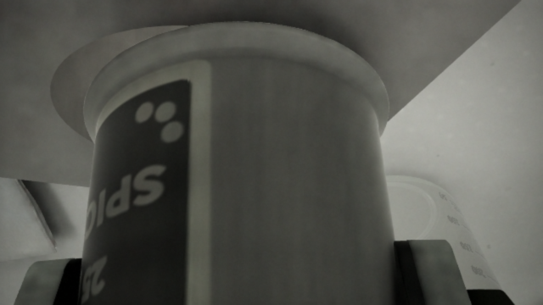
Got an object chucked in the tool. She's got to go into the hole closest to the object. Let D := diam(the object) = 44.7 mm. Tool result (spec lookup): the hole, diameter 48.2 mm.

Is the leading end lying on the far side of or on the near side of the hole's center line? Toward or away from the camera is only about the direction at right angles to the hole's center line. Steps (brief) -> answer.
Leading end at (238, 114), hole at (192, 109)
Gap along the axis ≈ 9.3 mm
Pushed straight in, it lands at (238, 62)
Its miss has a component of 48.0 px to the near side
Scale that way ≈ 3.16 px/mm
Offset = 48.0 / 3.16 = 15.2 mm
Answer: Near side
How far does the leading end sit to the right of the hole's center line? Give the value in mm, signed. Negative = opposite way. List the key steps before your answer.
Leading end at (238, 114), hole at (192, 109)
Gap along the axis ≈ 9.3 mm
Pushed straight in, it lands at (238, 62)
Its miss has a component of 45.0 px right
Scale that way ≈ 5.97 px/mm
Offset = 45.0 / 5.97 = 7.5 mm
Answer: 7.5
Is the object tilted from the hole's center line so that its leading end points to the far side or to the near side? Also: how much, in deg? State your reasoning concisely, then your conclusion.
If it were straight, the object would be seen about 60° from end-on
It's seen about 56° from end-on
Its rear end leans 60 - 56 = 4° to the near side, so its leading end points to the far side
Answer: 4 degrees to the far side
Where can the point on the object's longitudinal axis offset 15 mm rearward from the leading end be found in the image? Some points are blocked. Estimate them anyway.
(240, 203)
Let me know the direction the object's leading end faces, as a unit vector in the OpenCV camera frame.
[-0.04, -0.86, 0.51]
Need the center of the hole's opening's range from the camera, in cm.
11.2 cm
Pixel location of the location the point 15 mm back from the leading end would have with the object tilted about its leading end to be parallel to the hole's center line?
(238, 207)
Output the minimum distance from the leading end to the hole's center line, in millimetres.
17.0
